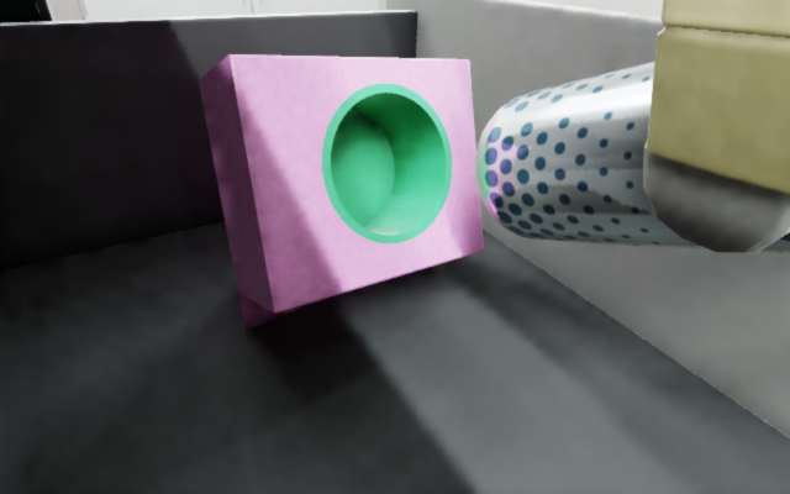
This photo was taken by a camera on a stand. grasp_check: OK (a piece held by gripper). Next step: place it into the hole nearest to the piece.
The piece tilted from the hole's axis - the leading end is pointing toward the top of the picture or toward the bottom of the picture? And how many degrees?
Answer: down, 1 degree

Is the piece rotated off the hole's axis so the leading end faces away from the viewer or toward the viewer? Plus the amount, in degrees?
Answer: 0 degrees

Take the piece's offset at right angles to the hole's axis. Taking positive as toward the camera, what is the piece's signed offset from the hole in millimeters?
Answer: -34 mm

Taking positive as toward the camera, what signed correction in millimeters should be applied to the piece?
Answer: +34 mm

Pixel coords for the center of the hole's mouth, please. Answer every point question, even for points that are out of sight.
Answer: [393, 165]

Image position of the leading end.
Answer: [516, 168]

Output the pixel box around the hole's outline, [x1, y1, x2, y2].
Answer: [331, 92, 446, 234]

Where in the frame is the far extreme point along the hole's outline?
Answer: [446, 162]

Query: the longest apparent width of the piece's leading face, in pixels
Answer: 122 px

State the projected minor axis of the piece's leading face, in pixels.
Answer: 80 px

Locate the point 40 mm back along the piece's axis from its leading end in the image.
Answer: [617, 160]

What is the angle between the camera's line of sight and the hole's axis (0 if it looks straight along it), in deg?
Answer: 35 degrees

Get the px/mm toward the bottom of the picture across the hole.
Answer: 2.5

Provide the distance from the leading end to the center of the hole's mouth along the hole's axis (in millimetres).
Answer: 33 mm

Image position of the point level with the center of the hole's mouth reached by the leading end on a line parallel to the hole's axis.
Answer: [457, 171]
